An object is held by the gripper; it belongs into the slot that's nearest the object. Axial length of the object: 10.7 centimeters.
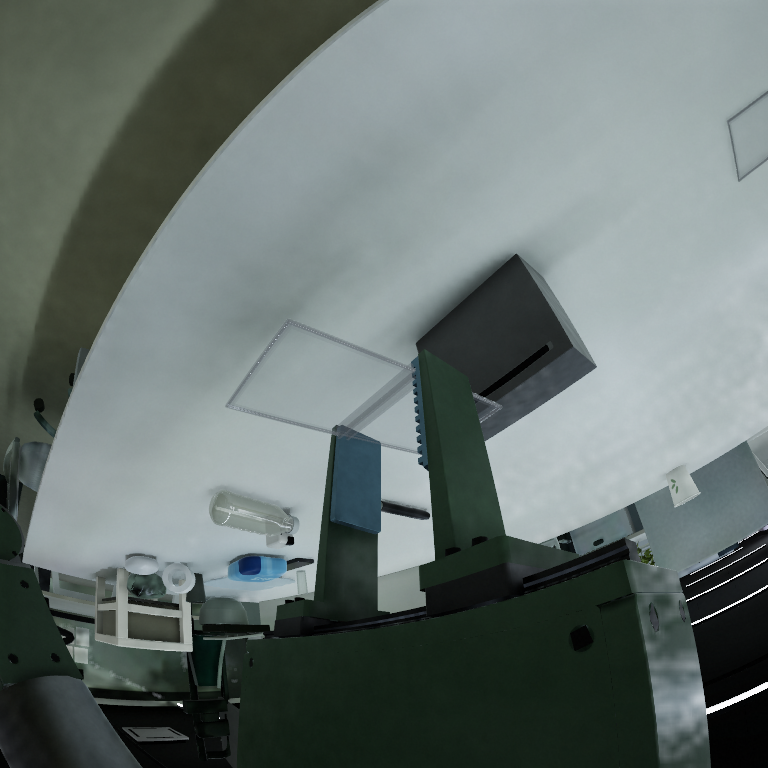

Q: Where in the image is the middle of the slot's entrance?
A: (505, 378)
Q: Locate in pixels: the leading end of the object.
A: (462, 433)
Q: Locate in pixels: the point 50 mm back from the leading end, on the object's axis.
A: (384, 411)
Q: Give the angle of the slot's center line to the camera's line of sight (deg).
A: 38.7°
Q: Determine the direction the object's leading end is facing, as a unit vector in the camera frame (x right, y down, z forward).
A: [0.76, 0.26, 0.60]
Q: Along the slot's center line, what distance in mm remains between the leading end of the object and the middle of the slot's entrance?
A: 6.2 mm
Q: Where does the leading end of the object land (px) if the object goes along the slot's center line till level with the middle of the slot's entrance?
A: (470, 435)
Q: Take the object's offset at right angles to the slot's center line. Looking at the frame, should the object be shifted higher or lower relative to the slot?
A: Higher
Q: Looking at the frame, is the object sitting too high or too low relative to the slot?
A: Too low
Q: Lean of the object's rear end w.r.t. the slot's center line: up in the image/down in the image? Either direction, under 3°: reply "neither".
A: neither
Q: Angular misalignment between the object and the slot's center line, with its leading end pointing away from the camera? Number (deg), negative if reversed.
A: +1.5
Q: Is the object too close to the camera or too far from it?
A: Too far
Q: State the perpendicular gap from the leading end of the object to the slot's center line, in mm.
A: 33.1 mm
